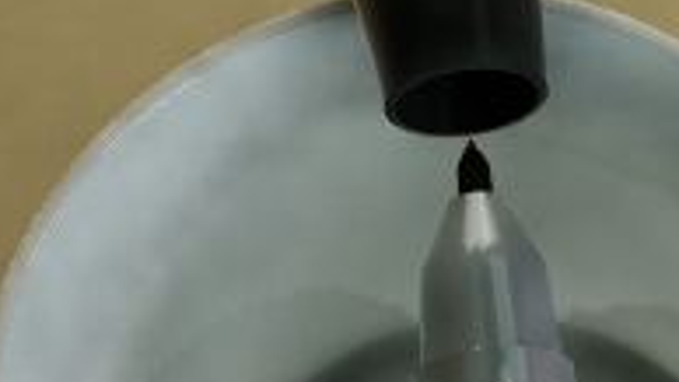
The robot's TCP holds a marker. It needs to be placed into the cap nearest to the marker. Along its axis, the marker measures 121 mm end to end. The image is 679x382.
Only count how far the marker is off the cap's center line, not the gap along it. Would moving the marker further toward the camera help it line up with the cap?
No
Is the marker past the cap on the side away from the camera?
No
